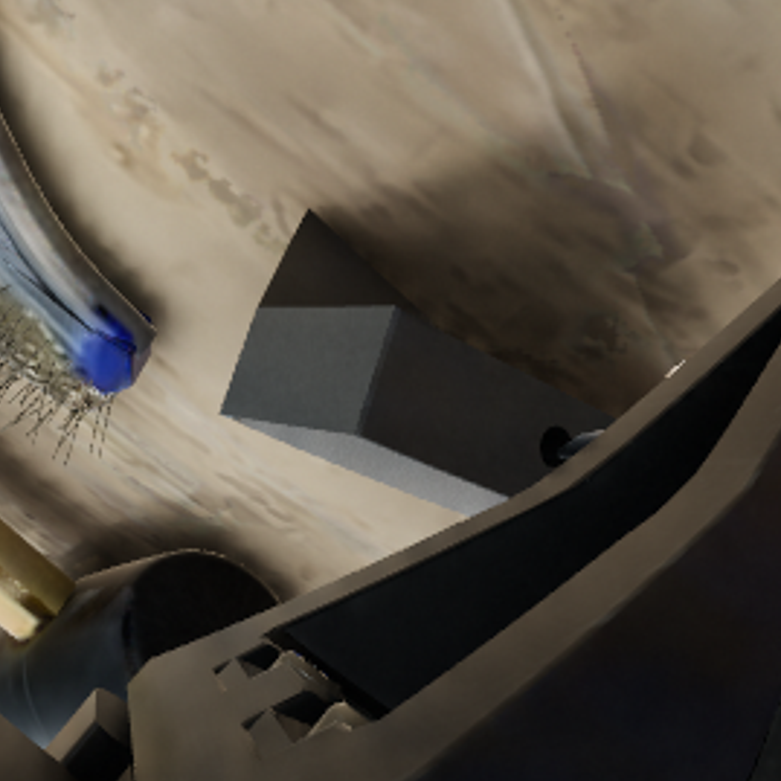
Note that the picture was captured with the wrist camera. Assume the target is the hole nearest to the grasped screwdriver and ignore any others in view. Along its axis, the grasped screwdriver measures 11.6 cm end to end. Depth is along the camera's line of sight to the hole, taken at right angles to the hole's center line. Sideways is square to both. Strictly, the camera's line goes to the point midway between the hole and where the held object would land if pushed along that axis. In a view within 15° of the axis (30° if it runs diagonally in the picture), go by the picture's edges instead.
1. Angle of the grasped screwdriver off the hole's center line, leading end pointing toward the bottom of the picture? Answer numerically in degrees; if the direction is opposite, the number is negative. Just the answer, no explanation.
6

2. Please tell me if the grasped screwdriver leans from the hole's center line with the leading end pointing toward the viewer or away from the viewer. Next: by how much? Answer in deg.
Hard to tell from this view: probably between 2° toward and 29° away. I'd look again from closer, or from another side.

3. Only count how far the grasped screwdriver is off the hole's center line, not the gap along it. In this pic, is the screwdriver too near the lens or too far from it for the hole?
Too near

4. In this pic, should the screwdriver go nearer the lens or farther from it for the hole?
Farther

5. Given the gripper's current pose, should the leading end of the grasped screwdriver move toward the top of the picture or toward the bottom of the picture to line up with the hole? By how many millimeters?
0.7 mm up

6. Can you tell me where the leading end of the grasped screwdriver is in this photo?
[561, 452]

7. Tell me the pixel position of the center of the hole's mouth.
[556, 448]

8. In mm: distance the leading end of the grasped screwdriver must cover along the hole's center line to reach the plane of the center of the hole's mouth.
4.8 mm

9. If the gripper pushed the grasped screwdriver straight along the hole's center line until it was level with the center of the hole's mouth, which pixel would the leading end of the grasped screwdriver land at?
[539, 450]

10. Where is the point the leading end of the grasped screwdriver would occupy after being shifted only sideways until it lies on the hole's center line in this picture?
[578, 449]

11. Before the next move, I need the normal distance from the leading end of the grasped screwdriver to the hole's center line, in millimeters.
3.7
